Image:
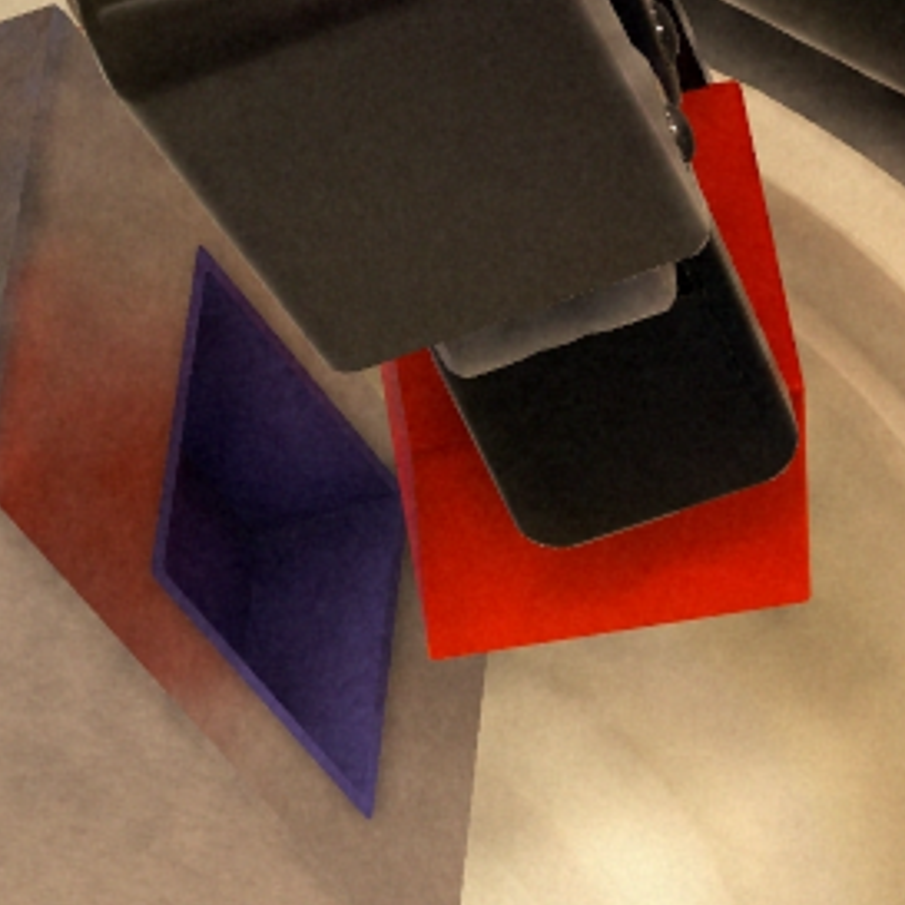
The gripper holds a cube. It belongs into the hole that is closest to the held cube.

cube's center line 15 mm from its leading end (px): [587, 374]
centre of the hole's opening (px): [285, 532]
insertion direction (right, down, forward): [-0.85, 0.25, 0.46]
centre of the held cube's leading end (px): [393, 402]
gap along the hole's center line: 13.2 mm
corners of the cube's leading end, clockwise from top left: [356, 135], [410, 450], [429, 664], [377, 357]
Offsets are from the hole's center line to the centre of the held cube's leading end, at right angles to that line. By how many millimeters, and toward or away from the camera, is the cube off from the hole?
2.4 mm toward the camera.
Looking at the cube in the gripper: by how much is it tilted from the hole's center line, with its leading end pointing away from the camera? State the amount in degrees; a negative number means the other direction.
-27.4
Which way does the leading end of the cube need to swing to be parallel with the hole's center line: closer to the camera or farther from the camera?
farther
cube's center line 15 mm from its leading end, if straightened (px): [566, 351]
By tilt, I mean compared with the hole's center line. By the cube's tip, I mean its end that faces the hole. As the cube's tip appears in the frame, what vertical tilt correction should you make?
Tip tilted down
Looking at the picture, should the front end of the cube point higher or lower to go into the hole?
lower
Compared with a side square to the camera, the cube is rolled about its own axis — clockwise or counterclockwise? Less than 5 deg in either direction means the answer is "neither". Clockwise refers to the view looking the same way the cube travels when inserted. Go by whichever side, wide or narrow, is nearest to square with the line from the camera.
clockwise
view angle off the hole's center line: 63.5 deg
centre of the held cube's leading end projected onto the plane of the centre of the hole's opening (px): [245, 446]
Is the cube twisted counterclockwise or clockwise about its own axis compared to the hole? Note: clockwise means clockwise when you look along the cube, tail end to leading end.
counterclockwise
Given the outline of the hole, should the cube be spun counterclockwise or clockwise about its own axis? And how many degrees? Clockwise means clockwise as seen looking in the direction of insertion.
9.0 deg clockwise
